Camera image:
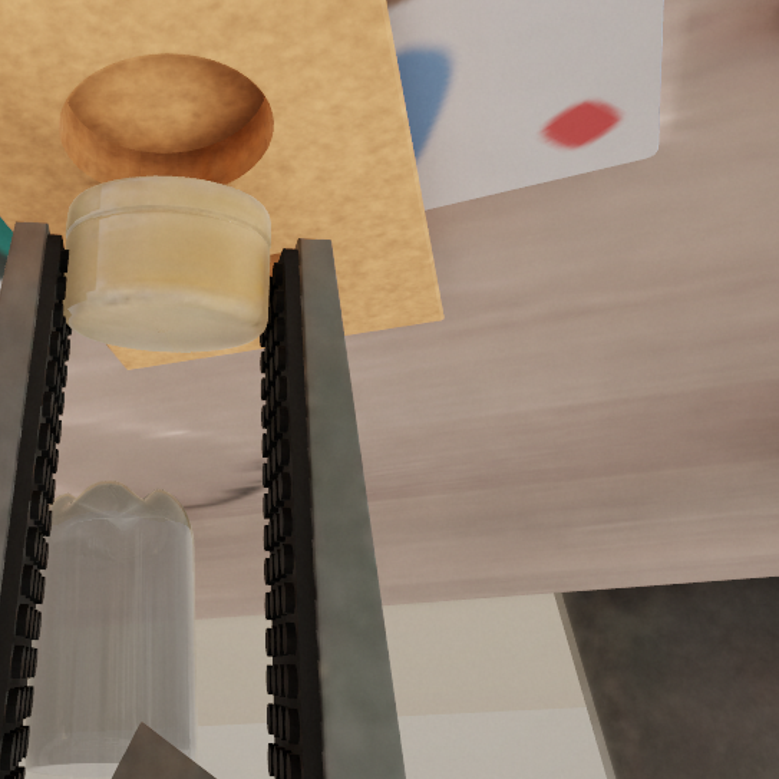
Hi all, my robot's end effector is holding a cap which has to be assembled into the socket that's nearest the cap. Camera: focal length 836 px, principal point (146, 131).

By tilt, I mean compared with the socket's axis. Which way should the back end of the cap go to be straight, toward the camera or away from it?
Toward the camera, by 13.7°.
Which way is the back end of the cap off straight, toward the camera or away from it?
Away from the camera, by 13.7°.
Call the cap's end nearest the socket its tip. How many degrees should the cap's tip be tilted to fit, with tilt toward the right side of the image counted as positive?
-3.3°
